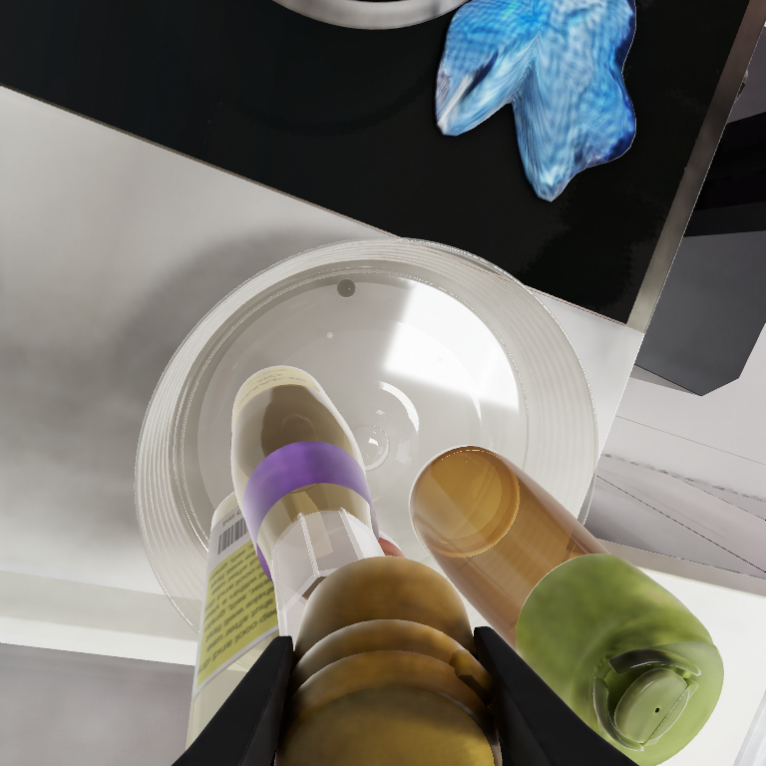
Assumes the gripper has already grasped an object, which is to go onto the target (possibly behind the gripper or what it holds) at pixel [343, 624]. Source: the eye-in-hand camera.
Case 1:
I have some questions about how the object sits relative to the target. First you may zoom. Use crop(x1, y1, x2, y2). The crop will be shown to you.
crop(210, 366, 610, 766)
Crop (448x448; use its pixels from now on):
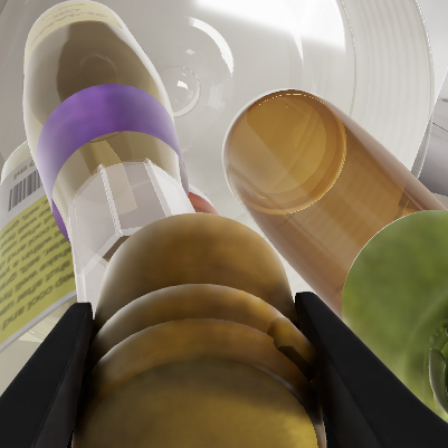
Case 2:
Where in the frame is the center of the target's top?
(149, 289)
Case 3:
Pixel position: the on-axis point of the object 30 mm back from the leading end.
(199, 440)
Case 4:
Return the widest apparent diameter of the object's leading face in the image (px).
188 px
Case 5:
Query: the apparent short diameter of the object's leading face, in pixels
165 px
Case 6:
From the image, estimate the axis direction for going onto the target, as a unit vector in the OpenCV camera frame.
[-0.24, -0.19, 0.95]
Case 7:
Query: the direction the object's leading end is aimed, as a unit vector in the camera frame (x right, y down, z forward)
[-0.02, -0.22, 0.98]
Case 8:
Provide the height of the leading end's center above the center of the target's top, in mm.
7 mm
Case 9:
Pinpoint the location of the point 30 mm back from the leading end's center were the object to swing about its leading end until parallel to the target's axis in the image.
(249, 431)
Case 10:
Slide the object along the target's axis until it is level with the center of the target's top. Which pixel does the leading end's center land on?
(185, 272)
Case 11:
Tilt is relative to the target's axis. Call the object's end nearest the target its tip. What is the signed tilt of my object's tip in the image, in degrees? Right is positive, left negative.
13.0°
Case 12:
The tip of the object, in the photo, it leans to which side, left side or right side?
right
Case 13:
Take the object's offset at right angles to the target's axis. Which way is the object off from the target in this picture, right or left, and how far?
Right, 8 mm
